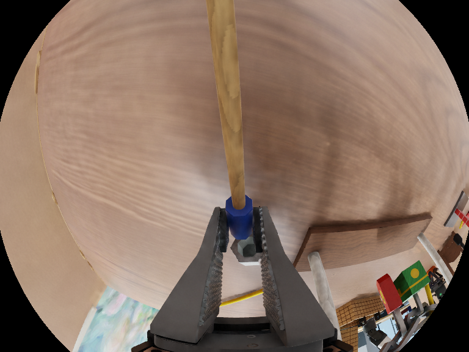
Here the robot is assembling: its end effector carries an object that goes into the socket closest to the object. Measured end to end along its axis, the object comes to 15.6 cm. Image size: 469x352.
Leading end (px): (241, 230)
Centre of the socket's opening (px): (248, 246)
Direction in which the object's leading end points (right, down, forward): [0.07, 0.67, 0.74]

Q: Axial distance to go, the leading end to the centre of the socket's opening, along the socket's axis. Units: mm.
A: Hard to tell from nearly end-on: roughly 7 to 21 mm. A side view would settle it.
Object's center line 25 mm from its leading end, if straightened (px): (235, 219)
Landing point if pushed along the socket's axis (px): (243, 234)

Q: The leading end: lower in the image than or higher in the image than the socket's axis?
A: Higher

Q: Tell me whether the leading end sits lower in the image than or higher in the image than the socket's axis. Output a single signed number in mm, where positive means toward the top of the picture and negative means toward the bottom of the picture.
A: +10.2

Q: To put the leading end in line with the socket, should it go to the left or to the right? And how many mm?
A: 3.5 mm right

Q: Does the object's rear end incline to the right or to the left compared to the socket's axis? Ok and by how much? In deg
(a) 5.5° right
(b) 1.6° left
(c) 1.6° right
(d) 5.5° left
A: a

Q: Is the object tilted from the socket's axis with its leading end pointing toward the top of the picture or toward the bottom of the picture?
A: Down

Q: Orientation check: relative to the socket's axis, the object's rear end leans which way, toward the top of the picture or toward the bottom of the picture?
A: Up
